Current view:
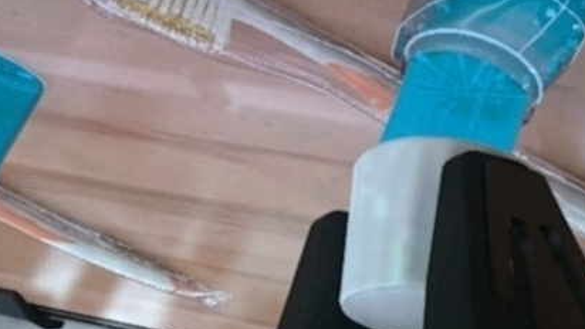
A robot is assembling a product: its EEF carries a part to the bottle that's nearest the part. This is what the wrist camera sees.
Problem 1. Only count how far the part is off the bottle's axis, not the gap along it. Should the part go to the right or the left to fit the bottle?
It should go to the left.

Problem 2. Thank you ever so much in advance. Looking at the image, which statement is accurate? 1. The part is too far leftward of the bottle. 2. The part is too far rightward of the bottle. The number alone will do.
2

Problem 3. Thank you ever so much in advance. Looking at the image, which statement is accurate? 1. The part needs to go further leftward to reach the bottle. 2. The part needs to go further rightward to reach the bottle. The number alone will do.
1

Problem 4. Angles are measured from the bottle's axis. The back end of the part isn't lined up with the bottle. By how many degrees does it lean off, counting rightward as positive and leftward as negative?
+12°

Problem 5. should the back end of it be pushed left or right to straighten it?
left

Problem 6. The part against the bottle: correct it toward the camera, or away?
away
